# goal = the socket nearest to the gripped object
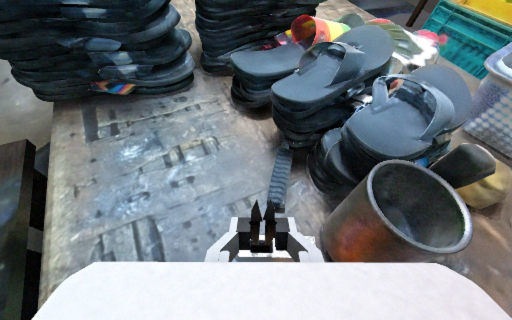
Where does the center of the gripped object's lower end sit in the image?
[261, 243]
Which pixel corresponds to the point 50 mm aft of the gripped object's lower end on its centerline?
[262, 228]
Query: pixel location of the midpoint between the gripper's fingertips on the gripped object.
[262, 222]
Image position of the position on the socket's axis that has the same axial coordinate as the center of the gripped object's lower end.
[261, 245]
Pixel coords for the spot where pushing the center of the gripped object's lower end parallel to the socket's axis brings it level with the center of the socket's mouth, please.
[261, 244]
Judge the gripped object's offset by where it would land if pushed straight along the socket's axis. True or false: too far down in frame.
False
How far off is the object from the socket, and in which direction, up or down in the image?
2 mm up
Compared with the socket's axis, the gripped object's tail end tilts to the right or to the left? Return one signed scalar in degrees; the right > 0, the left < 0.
-4.9
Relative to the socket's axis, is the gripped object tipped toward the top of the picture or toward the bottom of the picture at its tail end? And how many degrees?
down, 0.3°
